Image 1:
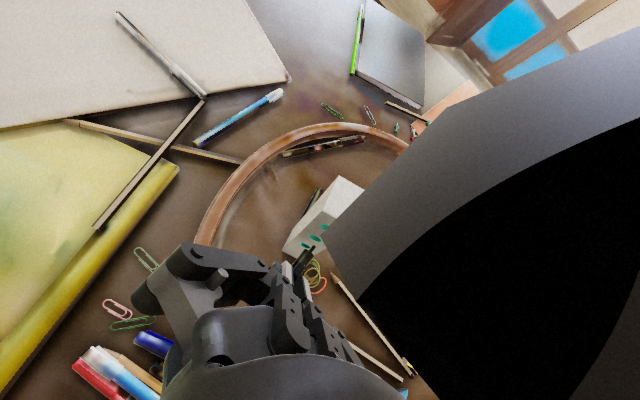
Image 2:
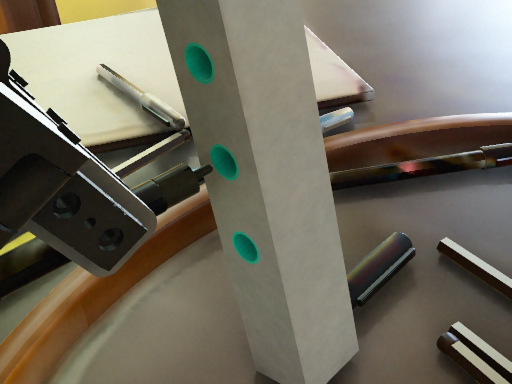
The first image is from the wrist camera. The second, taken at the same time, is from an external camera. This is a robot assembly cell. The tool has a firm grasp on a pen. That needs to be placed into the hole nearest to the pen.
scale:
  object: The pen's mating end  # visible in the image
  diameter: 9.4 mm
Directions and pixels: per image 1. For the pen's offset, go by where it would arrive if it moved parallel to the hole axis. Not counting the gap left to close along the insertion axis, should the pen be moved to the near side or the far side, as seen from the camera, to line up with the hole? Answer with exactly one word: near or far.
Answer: far
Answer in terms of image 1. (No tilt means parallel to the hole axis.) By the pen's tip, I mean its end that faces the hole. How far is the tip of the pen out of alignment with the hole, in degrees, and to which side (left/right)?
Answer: 13 degrees, right
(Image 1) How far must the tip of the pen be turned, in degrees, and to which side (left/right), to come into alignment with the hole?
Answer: 13 degrees, left
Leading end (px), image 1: (314, 245)
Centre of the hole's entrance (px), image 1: (315, 238)
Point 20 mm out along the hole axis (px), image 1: (304, 261)
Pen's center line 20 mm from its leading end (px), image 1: (298, 266)
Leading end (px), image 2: (212, 166)
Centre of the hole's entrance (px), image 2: (224, 162)
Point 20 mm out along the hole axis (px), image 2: (173, 194)
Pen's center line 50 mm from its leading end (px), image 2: (51, 249)
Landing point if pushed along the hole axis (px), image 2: (227, 157)
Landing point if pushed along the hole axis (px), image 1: (317, 239)
